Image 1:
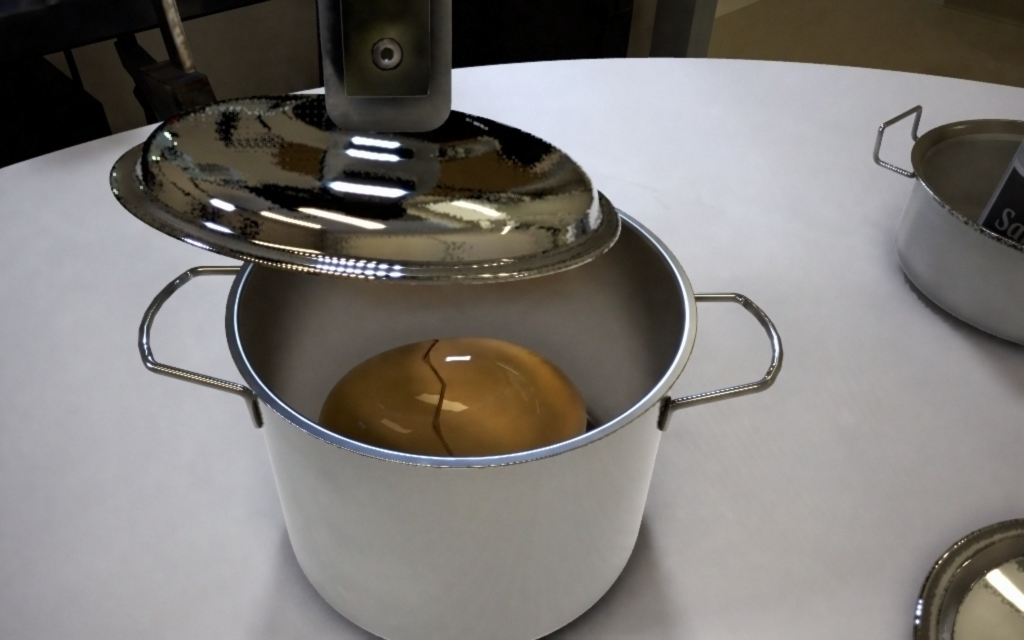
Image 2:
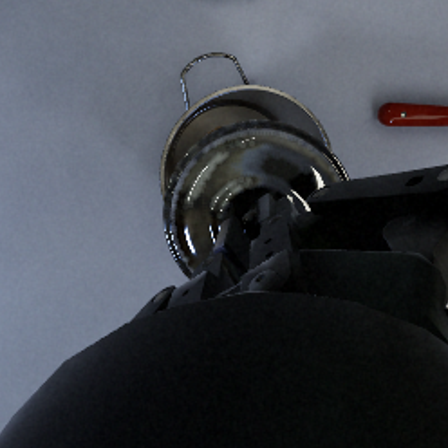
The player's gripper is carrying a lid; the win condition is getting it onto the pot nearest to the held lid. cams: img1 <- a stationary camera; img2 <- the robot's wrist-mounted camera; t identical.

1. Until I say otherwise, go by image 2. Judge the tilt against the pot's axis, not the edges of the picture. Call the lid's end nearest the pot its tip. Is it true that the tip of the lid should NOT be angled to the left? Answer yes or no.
no

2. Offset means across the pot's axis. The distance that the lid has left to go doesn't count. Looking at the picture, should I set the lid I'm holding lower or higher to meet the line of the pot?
higher
